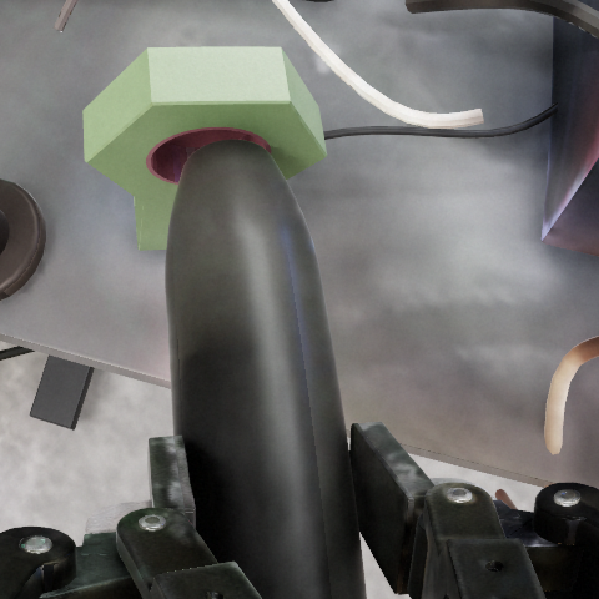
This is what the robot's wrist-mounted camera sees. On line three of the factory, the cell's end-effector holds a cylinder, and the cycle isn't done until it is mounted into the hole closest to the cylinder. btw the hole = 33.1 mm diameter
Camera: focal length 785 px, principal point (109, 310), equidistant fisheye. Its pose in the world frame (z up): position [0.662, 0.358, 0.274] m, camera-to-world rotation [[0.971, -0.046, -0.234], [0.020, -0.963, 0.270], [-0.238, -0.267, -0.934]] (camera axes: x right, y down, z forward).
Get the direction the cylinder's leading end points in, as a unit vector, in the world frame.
[-0.09, 0.98, -0.20]
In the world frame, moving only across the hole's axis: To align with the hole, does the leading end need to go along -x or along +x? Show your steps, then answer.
Move right ≈ -5.0 mm, along [1.00, 0.06, -0.07]
Move to the far side ≈ 2.4 mm, along [-0.07, 0.00, -1.00]
x: -5.0 × 1.0 + 2.4 × -0.07 = -5.2 mm
=> -x
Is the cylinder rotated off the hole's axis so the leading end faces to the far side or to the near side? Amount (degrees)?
Far side, 11 deg
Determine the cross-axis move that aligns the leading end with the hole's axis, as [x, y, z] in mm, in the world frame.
[-5.2, -0.3, -2.1]
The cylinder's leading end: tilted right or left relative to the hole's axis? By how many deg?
Left, 1 deg
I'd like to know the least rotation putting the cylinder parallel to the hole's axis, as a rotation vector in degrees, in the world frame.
[11, 1, -2]
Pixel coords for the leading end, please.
(227, 165)
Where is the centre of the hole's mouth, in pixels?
(208, 158)
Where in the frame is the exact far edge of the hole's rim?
(212, 184)
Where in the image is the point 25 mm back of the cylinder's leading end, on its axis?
(237, 242)
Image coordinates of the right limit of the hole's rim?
(267, 153)
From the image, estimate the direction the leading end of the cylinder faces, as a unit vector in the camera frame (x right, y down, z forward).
[-0.02, -0.88, 0.47]
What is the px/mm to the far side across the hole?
1.6
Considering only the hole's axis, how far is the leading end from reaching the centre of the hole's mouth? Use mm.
4.0 mm
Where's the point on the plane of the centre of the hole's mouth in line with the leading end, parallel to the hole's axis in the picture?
(226, 153)
